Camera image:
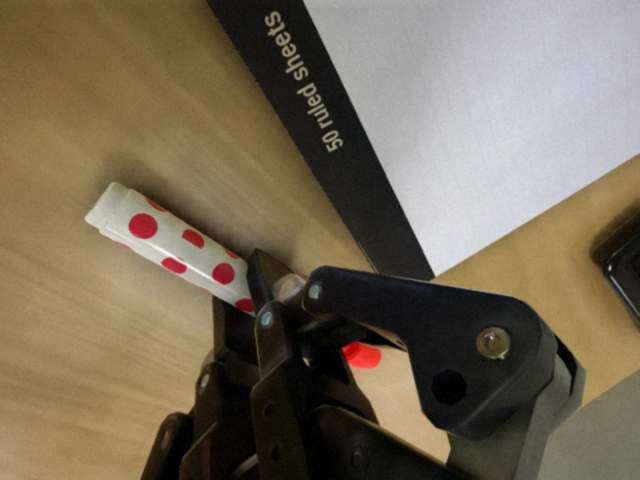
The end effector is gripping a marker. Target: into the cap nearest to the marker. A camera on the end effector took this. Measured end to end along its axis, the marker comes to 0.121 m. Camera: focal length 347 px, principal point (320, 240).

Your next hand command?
Shift the marker 0.002 m toward the top of the picture and 0.001 m to the far side. Then push it straight in.
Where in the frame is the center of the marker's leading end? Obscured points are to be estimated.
(345, 346)
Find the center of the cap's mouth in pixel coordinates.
(349, 343)
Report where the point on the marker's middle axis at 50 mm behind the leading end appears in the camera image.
(269, 301)
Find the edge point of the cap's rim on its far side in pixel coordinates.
(341, 338)
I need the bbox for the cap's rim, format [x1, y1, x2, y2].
[338, 330, 359, 357]
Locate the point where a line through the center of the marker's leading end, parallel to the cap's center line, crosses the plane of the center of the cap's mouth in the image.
(347, 347)
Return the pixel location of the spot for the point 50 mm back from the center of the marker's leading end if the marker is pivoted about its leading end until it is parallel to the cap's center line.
(268, 301)
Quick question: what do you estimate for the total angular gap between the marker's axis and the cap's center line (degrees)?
1°
